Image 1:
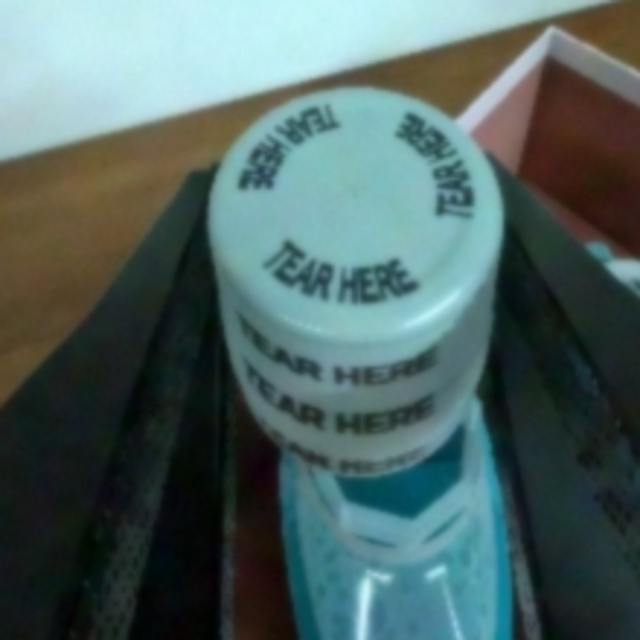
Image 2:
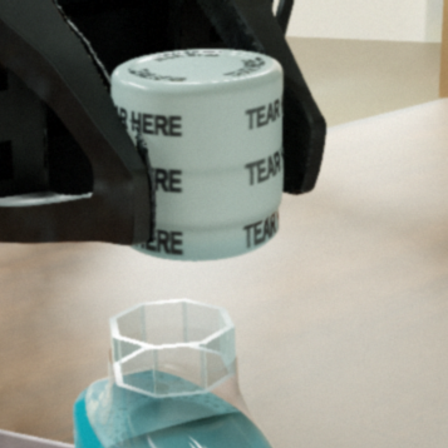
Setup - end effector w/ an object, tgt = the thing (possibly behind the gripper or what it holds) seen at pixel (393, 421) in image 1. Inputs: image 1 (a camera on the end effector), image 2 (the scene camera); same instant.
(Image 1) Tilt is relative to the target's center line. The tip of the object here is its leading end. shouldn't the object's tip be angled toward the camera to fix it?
no
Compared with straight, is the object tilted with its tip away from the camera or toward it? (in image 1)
It's tilted with its tip toward the camera.
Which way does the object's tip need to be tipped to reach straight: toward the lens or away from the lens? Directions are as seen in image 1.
Away from the lens, by 5°.
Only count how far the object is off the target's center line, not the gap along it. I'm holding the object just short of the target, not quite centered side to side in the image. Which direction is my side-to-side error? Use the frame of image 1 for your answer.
Leftward.
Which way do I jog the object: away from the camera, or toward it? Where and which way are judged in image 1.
toward
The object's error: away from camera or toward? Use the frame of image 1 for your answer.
Away from the camera.
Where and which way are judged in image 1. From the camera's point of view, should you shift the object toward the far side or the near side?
The near side
